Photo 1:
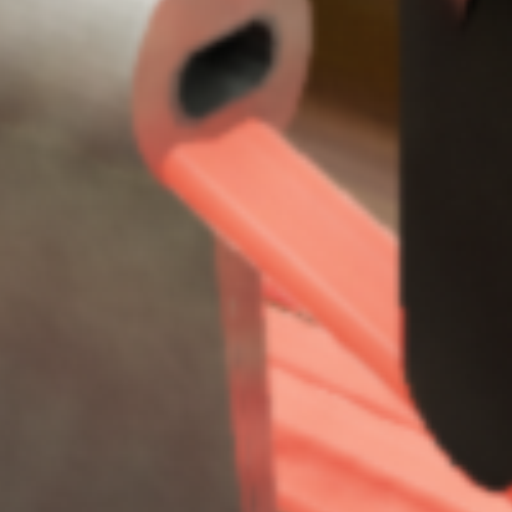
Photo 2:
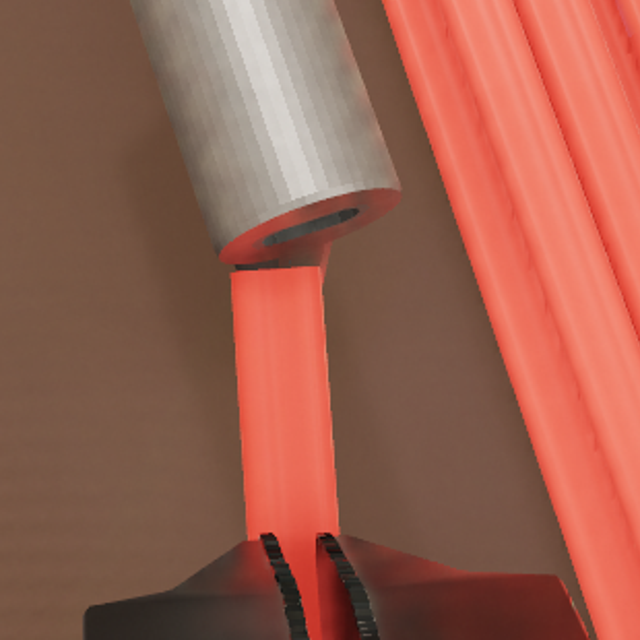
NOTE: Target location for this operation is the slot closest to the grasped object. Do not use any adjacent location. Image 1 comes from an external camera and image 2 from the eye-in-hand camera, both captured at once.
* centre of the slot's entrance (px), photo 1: x=227, y=69
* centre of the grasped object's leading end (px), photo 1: x=215, y=153
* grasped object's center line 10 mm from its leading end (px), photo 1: x=336, y=262
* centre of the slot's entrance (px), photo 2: x=310, y=226
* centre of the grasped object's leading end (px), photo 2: x=275, y=270
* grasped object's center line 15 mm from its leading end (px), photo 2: x=289, y=479
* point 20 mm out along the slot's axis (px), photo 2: x=402, y=490
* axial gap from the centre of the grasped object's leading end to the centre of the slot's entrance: 1.6 mm
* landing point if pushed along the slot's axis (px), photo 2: x=268, y=250
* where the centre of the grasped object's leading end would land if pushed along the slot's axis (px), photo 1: x=191, y=143

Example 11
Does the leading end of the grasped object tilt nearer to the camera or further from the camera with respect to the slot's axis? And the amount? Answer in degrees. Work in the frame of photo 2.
nearer, 7°

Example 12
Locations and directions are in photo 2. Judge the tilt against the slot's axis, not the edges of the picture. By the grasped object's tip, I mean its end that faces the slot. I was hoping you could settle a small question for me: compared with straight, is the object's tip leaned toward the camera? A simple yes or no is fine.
Yes

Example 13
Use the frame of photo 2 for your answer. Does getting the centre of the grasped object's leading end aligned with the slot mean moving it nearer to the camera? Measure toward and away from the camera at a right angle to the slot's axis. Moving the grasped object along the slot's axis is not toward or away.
yes

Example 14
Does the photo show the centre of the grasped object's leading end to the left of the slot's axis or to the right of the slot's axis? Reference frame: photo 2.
left

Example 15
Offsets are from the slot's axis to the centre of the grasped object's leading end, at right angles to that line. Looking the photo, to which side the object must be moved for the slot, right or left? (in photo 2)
Right

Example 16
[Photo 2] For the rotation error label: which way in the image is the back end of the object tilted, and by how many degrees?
Left, 15°

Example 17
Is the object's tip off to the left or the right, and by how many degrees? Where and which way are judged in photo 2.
The right, 15°

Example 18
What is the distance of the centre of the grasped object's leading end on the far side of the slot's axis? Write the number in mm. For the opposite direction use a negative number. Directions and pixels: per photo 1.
-0.7
